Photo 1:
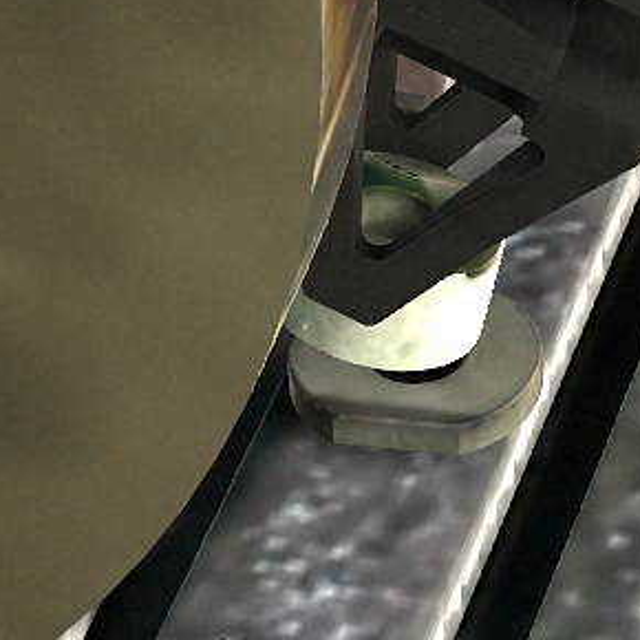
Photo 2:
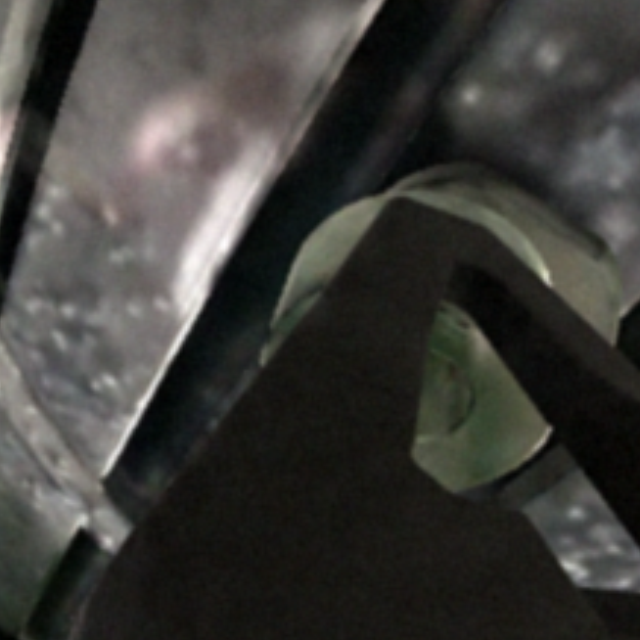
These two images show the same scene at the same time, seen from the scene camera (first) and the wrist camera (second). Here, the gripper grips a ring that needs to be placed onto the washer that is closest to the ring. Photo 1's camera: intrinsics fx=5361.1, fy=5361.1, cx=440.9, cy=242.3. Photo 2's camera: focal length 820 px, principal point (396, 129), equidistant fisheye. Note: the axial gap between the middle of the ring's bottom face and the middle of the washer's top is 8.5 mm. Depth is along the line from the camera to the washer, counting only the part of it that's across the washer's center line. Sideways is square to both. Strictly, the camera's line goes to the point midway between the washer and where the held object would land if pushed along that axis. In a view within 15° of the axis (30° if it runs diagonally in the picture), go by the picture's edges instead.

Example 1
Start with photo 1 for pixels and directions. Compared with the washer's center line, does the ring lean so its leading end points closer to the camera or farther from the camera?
Closer
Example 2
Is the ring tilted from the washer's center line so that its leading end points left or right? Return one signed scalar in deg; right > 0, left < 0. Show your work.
Leading end at (371, 306)
20 mm back along its center line: (395, 215)
If it were straight, that would be at (367, 218)
The difference has a component of 28.2 px right
At about 5.61 px/mm, that's 28.2 / 5.61 = 5.0 mm
Its tail end leans asin(5.0 / 20) = 14° that way, so its leading end points left
Answer: -14
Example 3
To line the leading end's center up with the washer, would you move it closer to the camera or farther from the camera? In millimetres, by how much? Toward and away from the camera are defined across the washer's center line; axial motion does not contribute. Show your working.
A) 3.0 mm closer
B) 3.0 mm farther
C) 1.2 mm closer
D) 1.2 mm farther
Photo 1: leading end at (371, 306), washer at (415, 351)
Photo 2: leading end at (419, 306), washer at (475, 308)
Let g be the gap along the axis, d the offset away from photo 1's camera, and s the offset to the right in photo 1
s ≈ -7.5 mm
In photo 1 it looks 8.5 mm out along the axis: 0.78 g + 0.62 d = 8.5
In photo 2 it looks 3.4 mm out along the axis: 0.62 g - 0.78 d - 0.07 s = 3.4
Solving: g = 8.5 mm, d = 3.0 mm
Answer: A
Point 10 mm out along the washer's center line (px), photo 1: (413, 308)
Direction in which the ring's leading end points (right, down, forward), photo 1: [-0.22, 0.82, 0.54]
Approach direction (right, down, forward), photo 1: [0.03, 0.79, 0.61]
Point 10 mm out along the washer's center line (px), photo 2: (457, 345)
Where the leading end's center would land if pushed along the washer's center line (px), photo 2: (437, 277)
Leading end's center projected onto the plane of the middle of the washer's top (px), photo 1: (373, 343)
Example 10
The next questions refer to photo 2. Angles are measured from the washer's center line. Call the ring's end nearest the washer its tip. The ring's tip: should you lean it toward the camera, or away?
toward
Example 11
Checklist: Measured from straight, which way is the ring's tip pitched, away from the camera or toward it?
The tip is pitched 6° away from the camera.
